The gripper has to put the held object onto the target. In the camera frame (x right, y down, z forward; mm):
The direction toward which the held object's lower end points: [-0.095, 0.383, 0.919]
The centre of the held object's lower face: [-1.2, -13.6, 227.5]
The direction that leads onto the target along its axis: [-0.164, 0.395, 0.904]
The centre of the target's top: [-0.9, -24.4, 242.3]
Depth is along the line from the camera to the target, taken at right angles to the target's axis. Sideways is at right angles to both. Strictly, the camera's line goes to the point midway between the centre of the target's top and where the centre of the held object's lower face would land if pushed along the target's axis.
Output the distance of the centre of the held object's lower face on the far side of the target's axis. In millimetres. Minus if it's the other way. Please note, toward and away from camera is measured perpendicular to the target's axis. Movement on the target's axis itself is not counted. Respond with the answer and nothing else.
-15.7
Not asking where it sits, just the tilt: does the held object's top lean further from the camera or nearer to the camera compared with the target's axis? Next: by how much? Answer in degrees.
2° nearer
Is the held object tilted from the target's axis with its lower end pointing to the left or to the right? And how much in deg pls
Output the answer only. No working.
4° right
